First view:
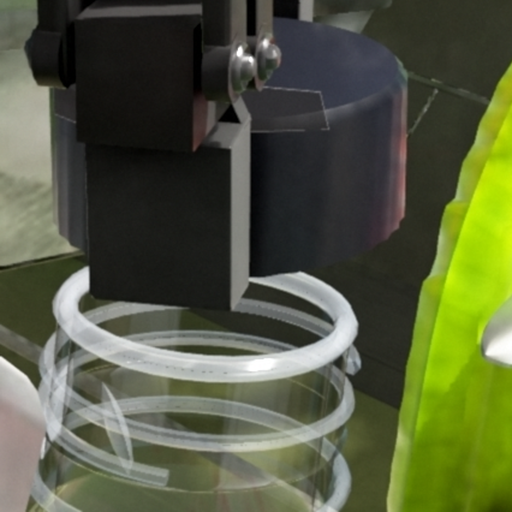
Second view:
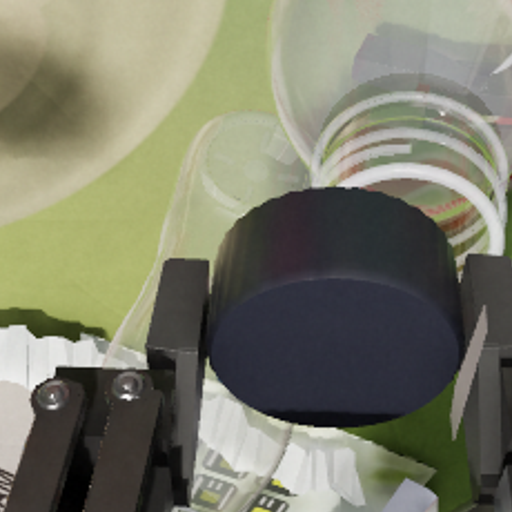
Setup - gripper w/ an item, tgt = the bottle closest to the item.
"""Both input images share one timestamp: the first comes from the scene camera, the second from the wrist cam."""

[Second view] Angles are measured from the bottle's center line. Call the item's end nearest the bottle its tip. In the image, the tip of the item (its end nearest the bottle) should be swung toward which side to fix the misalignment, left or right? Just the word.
right

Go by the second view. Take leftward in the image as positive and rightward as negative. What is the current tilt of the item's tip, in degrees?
5°

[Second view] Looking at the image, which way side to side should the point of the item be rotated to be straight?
Right

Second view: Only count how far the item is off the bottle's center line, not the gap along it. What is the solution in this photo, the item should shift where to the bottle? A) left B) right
B

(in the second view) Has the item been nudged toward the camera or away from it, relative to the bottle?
Away from it

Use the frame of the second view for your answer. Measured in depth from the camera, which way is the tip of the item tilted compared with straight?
Toward the camera

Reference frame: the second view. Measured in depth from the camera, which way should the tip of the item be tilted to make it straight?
Away from the camera

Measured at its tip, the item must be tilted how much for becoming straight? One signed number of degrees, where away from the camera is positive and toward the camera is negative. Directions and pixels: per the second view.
+6°
